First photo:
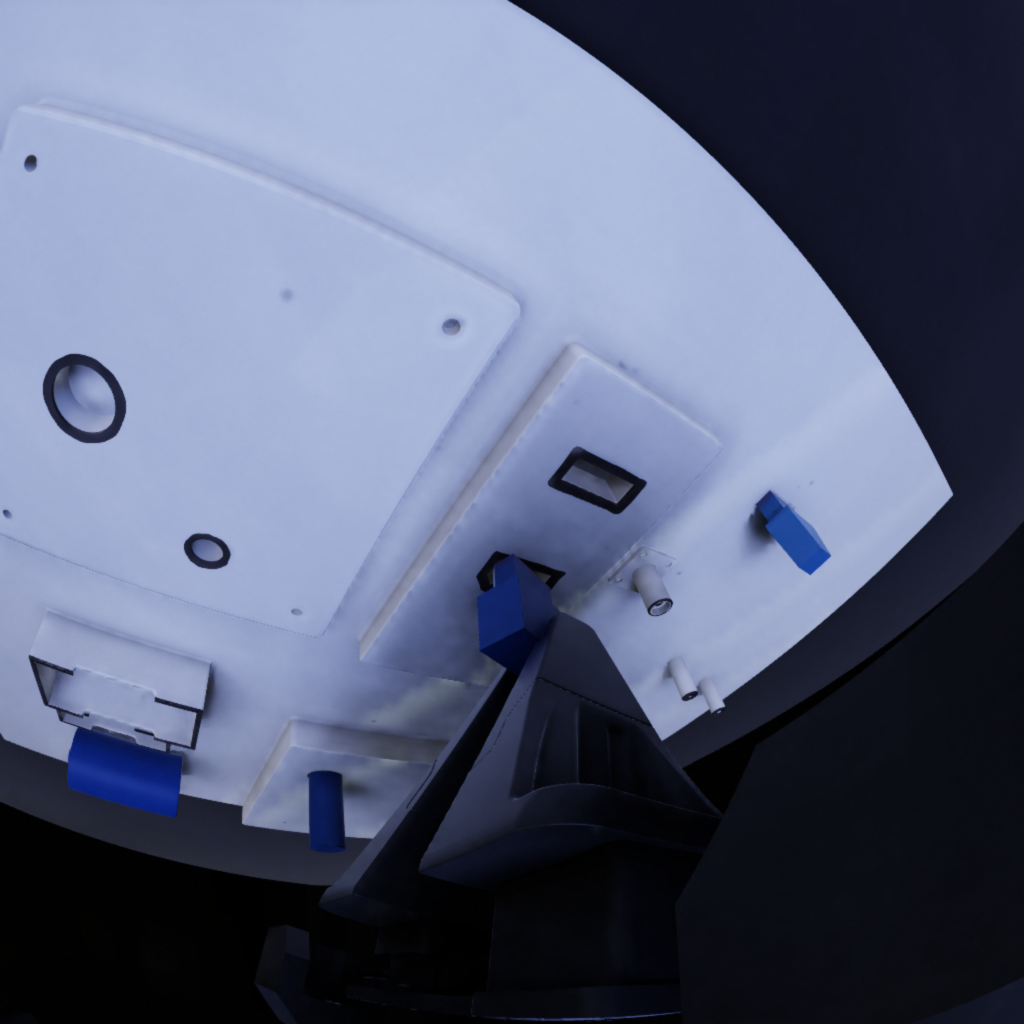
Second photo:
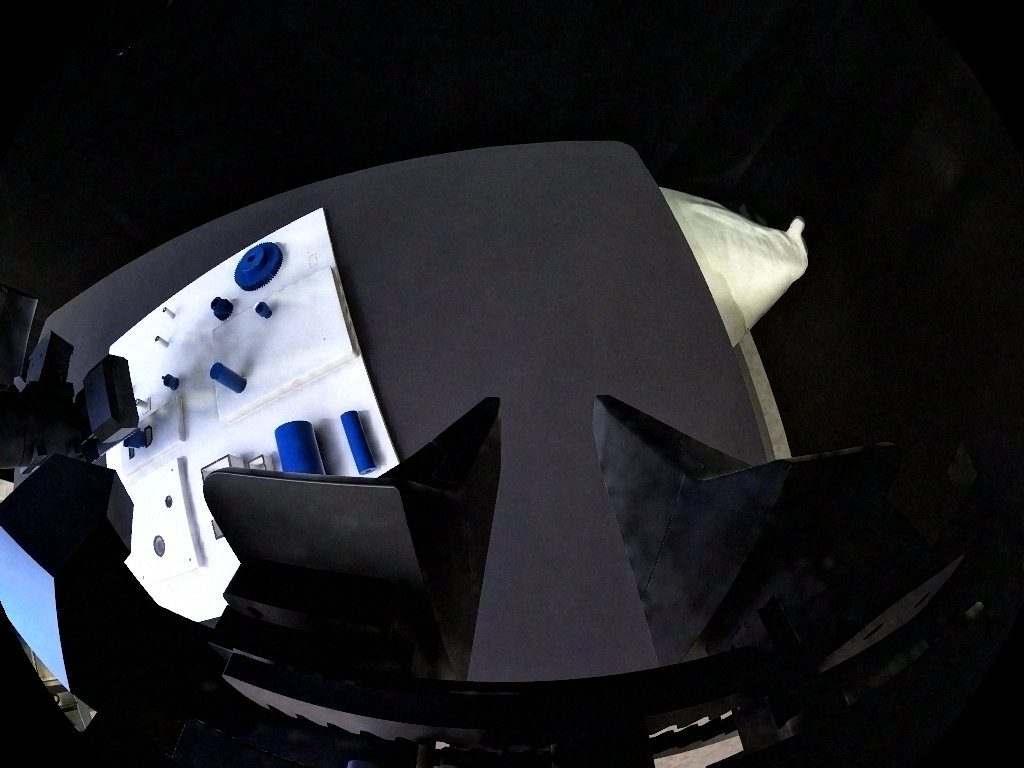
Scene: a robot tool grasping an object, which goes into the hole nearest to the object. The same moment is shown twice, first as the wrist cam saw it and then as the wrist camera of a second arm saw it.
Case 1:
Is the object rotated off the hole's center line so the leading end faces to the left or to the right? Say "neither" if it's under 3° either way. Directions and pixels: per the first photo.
Right
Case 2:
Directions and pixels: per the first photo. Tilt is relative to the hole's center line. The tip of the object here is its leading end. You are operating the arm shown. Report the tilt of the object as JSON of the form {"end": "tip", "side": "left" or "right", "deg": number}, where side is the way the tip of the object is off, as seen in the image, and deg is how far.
{"end": "tip", "side": "right", "deg": 6}
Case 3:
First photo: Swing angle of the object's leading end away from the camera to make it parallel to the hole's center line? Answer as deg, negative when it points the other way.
-4
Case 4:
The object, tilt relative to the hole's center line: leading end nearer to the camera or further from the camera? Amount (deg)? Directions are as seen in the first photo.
Further, 4°
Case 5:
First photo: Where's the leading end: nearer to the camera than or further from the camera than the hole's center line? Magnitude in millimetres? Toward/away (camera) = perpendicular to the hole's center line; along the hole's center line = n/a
Nearer, 6.1 mm
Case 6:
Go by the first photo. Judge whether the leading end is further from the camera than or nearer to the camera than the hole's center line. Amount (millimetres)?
Nearer, 6.1 mm
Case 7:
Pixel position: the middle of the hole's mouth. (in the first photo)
(517, 579)
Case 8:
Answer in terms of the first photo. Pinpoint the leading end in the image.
(519, 578)
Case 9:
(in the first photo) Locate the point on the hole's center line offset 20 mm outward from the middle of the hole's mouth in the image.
(533, 638)
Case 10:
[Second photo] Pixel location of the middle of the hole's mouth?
(148, 435)
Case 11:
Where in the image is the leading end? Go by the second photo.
(143, 439)
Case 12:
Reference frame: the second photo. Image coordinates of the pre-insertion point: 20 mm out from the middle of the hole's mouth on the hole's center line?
(135, 431)
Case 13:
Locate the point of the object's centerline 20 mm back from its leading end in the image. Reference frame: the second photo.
(130, 437)
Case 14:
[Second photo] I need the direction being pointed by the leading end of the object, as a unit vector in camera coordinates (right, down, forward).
[-0.06, 0.24, 0.97]
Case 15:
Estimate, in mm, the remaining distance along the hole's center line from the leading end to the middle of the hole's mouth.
4.6 mm
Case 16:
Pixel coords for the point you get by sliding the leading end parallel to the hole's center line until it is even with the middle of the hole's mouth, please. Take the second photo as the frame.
(146, 440)
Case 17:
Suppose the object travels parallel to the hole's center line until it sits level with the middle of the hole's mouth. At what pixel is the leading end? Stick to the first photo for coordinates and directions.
(516, 565)
